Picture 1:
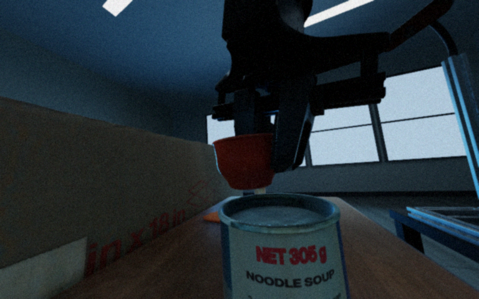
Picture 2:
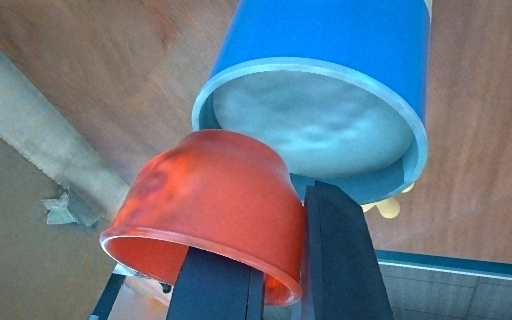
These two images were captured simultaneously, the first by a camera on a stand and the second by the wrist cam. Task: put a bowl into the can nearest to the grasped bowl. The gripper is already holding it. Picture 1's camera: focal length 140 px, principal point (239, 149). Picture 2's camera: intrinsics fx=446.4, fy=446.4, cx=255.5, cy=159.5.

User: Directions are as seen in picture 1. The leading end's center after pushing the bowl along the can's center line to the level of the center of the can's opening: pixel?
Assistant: (252, 199)
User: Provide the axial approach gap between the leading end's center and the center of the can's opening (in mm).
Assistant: 9 mm
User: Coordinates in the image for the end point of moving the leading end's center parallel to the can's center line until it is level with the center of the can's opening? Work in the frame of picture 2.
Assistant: (244, 129)
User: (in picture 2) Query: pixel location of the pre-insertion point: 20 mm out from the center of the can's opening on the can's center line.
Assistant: (288, 214)
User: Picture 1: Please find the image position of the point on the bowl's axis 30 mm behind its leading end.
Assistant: (246, 142)
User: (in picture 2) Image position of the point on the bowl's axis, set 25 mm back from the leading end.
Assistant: (207, 246)
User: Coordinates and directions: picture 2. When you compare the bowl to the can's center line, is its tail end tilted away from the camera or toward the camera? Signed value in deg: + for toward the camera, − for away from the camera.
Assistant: -3
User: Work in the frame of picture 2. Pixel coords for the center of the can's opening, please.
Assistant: (303, 150)
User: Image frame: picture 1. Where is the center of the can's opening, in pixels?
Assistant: (273, 203)
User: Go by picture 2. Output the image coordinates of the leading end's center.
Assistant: (235, 156)
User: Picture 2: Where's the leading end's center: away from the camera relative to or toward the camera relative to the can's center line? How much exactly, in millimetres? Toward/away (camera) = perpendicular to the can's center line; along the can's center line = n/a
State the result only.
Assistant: toward, 2 mm
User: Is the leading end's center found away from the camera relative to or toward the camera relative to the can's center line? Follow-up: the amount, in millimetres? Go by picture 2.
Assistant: toward, 2 mm
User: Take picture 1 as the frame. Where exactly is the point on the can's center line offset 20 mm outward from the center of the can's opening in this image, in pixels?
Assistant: (269, 169)
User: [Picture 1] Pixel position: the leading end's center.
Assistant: (250, 186)
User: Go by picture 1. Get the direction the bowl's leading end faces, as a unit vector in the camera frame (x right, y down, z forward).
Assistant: [0.10, 0.99, -0.08]
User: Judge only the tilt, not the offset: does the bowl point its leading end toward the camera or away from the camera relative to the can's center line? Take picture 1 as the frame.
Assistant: away
